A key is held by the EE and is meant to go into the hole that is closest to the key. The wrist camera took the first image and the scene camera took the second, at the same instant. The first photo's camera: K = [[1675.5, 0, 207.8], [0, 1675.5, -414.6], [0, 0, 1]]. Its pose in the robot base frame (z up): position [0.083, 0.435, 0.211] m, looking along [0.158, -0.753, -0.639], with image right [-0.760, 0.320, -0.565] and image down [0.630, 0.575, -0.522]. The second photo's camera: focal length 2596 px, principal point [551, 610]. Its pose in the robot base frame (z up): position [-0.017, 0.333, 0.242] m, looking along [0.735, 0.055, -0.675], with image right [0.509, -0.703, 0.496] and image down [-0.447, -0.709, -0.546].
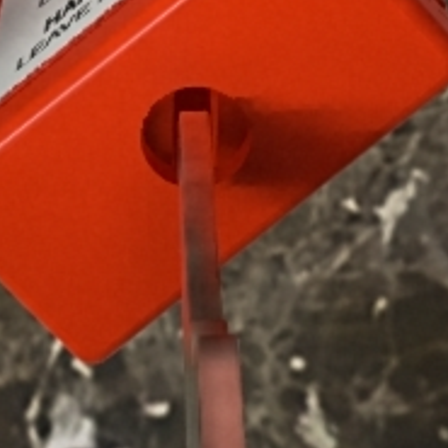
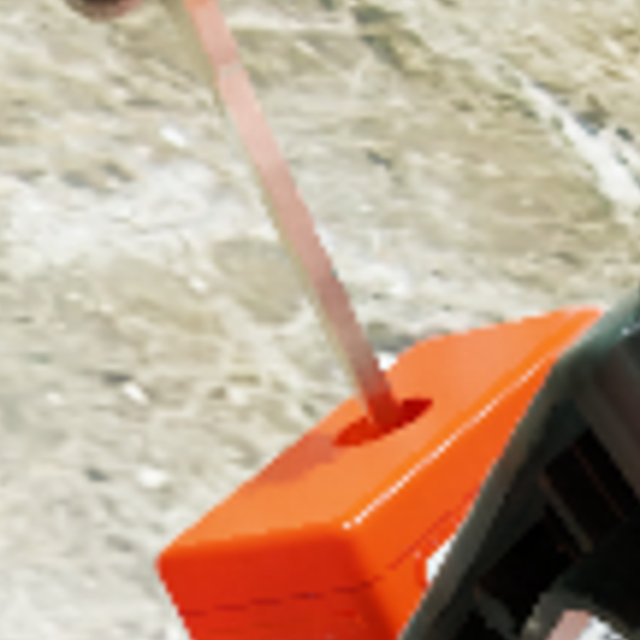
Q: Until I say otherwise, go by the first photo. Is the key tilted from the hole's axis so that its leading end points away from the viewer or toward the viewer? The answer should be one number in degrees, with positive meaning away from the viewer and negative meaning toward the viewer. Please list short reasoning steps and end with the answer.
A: If it were straight, the key would be seen about 29° from end-on
It's seen about 31° from end-on
Its back end leans 31 - 29 = 2° away from the viewer, so its leading end points toward the viewer
So: -2
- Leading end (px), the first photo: [192, 134]
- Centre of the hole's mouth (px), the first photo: [195, 137]
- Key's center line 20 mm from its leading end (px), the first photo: [201, 303]
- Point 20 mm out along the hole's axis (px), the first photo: [203, 297]
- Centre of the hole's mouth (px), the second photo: [382, 422]
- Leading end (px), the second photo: [385, 420]
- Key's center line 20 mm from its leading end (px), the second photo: [274, 183]
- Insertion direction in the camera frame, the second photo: [0.38, 0.86, 0.34]
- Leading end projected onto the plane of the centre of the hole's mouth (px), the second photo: [386, 421]
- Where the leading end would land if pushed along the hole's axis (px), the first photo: [192, 133]
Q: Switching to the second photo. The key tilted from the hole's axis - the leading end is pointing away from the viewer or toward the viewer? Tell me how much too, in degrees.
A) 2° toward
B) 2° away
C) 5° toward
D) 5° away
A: A
